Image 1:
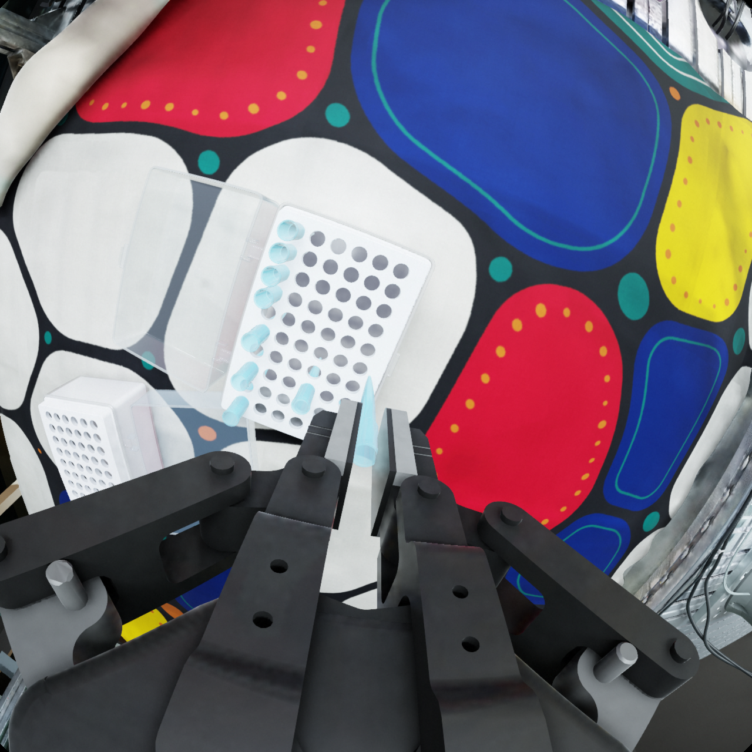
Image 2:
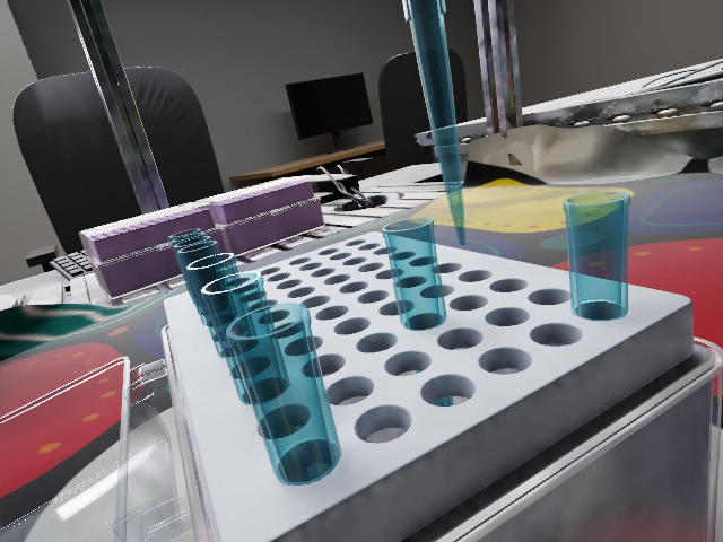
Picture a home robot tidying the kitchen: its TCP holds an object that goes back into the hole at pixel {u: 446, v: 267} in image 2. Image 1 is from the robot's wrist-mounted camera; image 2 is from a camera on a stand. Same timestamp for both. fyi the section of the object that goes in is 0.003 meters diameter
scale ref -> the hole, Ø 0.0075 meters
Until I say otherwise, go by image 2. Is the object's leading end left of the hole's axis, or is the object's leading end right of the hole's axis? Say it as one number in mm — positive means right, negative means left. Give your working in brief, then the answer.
Leading end at [462, 245], hole at [446, 267]
Gap along the axis ≈ 4.1 mm
Pushed straight in, it lands at [465, 261]
Its miss has a component of 19.1 px right
Scale that way ≈ 4.09 px/mm
Offset = 19.1 / 4.09 = 4.7 mm
=> 4.7

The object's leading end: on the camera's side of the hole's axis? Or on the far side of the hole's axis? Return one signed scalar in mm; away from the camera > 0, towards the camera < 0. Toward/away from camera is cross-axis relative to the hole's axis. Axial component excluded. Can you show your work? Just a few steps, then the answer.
Image 2: leading end at [462, 245], hole at [446, 267]
Image 1: leading end at [369, 377], hole at [359, 369]
Let g be the gap along the axis, d the offset away from image 2's camera, and s the offset to the right in image 2
s ≈ 4.7 mm
In image 2 it looks 4.8 mm out along the axis: 0.95 g + 0.32 d - 0.01 s = 4.8
In image 1 it looks 5.2 mm across the axis (right is positive): 0.77 d + 0.64 s = 5.2
Solving: g = 4.1 mm, d = 2.8 mm
=> 2.8

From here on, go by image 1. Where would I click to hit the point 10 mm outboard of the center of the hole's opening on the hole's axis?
[359, 376]

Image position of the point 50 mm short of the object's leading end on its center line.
[366, 424]

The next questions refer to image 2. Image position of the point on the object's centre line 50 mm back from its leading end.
[428, 27]

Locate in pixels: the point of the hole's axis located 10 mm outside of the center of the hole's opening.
[440, 229]

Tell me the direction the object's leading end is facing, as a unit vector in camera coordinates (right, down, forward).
[0.22, 0.93, 0.29]

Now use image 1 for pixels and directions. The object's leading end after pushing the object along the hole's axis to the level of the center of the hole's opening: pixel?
[369, 374]

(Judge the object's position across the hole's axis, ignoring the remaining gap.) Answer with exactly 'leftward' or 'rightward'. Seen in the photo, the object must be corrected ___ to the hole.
leftward
